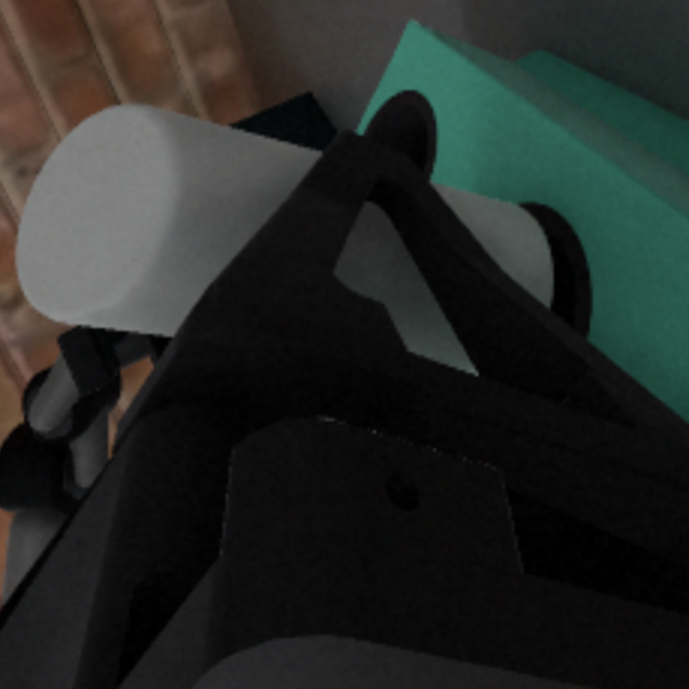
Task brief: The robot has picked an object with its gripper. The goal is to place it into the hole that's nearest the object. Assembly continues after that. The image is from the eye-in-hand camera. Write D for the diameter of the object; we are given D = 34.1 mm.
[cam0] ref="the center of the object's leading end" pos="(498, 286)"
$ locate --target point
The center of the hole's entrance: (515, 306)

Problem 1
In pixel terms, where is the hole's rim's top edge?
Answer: (530, 221)
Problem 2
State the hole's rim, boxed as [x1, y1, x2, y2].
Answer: [462, 221, 576, 398]
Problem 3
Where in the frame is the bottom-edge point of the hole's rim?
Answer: (499, 396)
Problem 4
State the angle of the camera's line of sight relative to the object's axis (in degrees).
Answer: 50
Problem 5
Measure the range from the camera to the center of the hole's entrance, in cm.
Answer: 18.4 cm
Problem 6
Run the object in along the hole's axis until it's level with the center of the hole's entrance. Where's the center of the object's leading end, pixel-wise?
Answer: (516, 291)
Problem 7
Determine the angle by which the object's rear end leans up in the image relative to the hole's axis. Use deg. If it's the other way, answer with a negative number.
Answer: -1
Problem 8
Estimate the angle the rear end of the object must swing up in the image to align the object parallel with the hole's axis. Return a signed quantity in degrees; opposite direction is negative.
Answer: 1
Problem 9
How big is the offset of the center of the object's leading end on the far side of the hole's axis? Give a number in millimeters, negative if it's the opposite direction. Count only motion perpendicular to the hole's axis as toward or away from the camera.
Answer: 0.4
